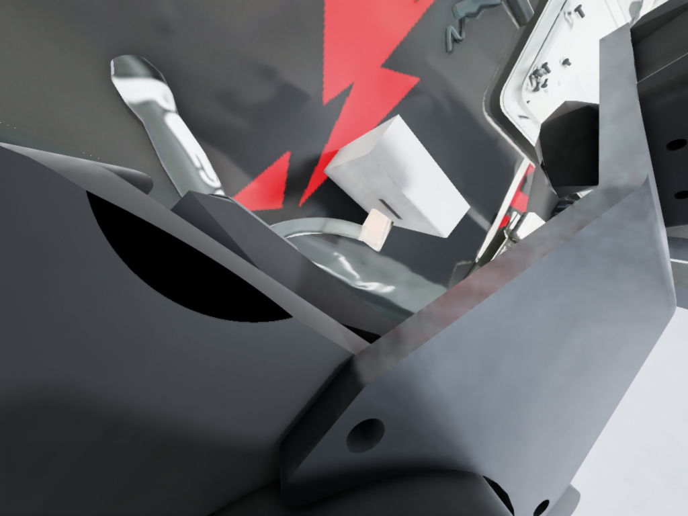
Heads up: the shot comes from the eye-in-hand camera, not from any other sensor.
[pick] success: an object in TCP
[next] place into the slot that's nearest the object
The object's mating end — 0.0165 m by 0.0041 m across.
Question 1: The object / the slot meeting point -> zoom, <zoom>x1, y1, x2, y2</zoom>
<zoom>300, 200, 430, 330</zoom>
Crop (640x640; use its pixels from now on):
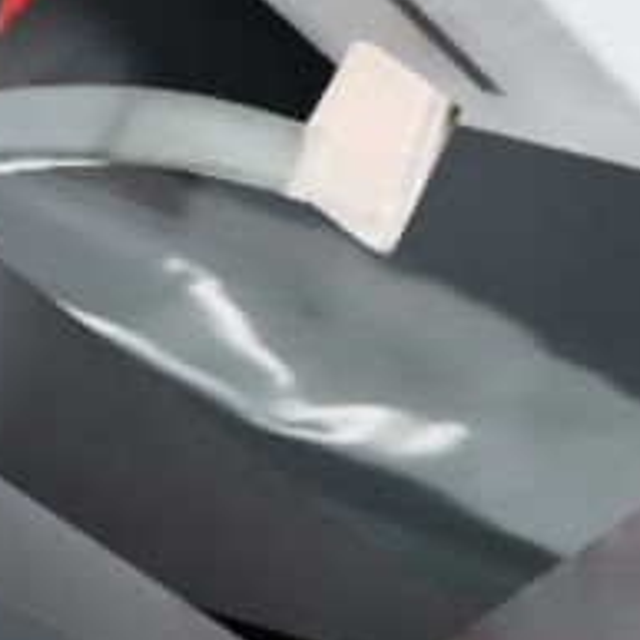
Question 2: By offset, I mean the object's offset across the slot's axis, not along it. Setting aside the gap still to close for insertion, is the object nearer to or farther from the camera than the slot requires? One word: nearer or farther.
farther
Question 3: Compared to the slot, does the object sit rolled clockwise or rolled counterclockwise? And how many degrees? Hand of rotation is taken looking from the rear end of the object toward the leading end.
0°
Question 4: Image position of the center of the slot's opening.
[447, 46]
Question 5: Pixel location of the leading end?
[421, 75]
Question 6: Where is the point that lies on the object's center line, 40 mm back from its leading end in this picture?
[207, 352]
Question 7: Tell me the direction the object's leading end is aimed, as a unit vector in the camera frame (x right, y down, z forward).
[0.61, -0.79, -0.01]
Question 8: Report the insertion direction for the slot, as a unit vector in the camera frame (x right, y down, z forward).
[0.61, -0.80, -0.01]
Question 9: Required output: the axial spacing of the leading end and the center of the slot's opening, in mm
3.7 mm
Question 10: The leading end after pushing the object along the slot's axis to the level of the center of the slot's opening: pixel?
[441, 49]
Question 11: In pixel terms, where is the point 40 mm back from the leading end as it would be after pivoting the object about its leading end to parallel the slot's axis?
[209, 354]
